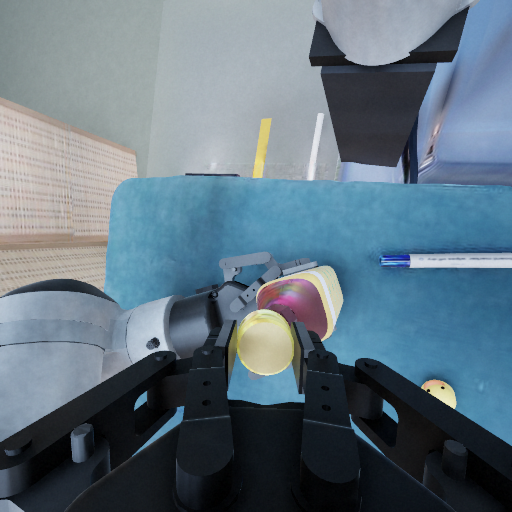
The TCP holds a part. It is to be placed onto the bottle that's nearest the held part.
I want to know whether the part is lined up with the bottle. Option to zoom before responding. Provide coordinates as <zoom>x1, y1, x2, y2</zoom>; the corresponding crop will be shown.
<zoom>210, 280, 310, 380</zoom>
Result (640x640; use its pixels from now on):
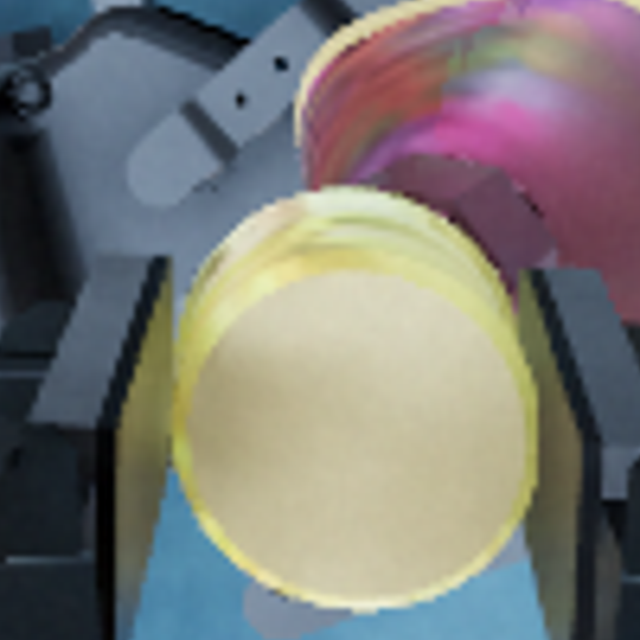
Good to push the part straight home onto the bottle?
No. Swing the part's tail end 21 degrees left, pivoting on its leading end. Then slide it straight on.
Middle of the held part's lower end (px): (347, 355)
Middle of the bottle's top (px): (392, 310)
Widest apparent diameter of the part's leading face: 342 px
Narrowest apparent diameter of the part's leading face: 333 px
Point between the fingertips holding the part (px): (344, 389)
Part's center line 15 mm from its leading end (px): (349, 405)
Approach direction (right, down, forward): [0.37, -0.01, 0.93]
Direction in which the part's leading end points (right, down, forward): [0.02, 0.01, 1.00]
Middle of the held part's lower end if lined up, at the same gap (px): (340, 354)
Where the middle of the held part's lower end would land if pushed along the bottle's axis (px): (399, 310)
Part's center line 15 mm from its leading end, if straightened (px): (289, 405)
